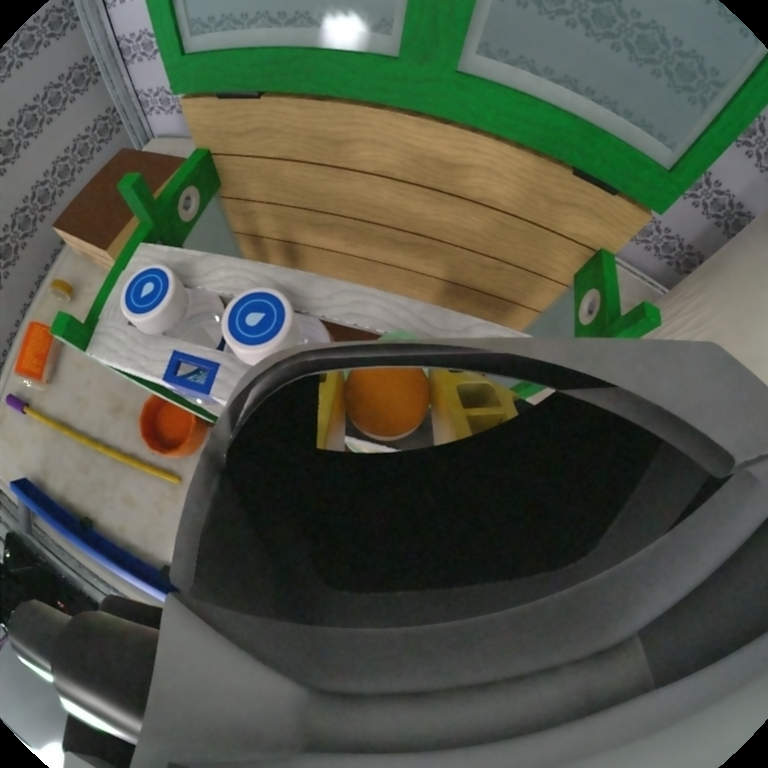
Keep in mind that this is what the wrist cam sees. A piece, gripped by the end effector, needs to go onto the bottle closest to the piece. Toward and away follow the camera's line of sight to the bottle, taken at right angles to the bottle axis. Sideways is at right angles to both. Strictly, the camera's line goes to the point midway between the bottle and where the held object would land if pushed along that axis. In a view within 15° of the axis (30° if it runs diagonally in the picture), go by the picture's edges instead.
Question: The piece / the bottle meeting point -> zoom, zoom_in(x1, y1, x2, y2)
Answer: zoom_in(260, 260, 500, 500)
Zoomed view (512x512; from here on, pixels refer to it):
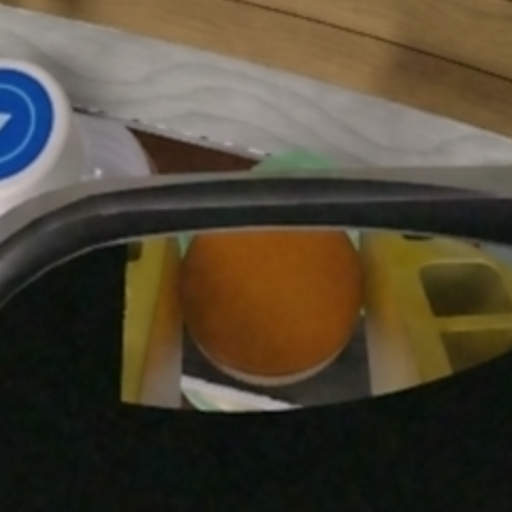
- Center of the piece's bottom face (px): (270, 297)
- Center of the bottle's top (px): (301, 213)
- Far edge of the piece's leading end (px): (305, 220)
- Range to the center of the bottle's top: 13.7 cm
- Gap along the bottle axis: 3 mm
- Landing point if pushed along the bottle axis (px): (268, 302)
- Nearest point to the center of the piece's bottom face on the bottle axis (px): (304, 206)

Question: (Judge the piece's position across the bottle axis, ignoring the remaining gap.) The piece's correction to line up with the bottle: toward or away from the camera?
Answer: Away

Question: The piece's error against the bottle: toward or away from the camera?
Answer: Toward

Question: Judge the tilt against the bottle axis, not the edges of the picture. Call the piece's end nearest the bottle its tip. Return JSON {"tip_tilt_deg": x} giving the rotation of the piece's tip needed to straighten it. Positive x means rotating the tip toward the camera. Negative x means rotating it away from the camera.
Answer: {"tip_tilt_deg": 4}

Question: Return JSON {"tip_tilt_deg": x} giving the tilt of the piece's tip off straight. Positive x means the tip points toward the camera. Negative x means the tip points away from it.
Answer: {"tip_tilt_deg": -4}

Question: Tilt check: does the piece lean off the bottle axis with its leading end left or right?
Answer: Right
